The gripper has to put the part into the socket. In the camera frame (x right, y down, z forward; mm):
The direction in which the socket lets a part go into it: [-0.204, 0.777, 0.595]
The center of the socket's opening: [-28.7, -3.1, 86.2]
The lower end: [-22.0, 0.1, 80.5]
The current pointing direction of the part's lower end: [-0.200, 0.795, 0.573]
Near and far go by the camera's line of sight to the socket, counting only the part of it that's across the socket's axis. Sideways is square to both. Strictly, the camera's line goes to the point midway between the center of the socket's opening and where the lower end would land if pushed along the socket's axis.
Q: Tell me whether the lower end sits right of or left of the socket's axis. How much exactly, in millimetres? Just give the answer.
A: 4.8 mm right
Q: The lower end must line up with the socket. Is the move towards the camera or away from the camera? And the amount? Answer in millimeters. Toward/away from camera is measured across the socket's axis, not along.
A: 7.7 mm away
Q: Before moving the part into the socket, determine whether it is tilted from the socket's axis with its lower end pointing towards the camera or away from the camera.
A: Towards
